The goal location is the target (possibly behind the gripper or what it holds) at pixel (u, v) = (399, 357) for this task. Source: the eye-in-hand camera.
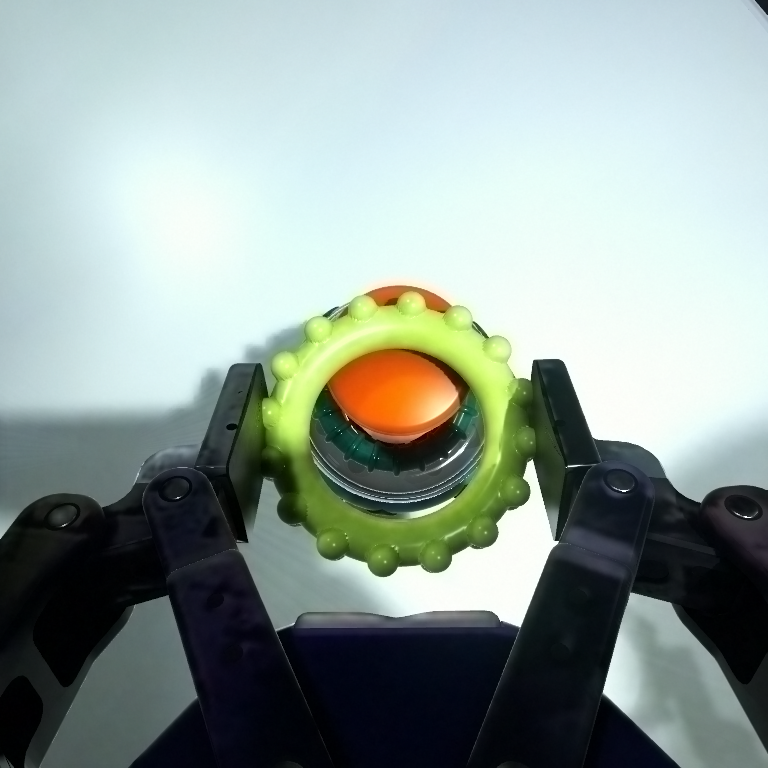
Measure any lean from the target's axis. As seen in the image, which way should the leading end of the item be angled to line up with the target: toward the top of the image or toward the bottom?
top

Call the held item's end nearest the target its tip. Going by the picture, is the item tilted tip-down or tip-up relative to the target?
tip-down

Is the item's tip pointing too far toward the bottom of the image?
Yes

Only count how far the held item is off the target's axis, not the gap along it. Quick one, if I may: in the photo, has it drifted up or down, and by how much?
Down, 21 mm

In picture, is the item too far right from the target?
No

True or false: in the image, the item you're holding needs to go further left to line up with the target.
False
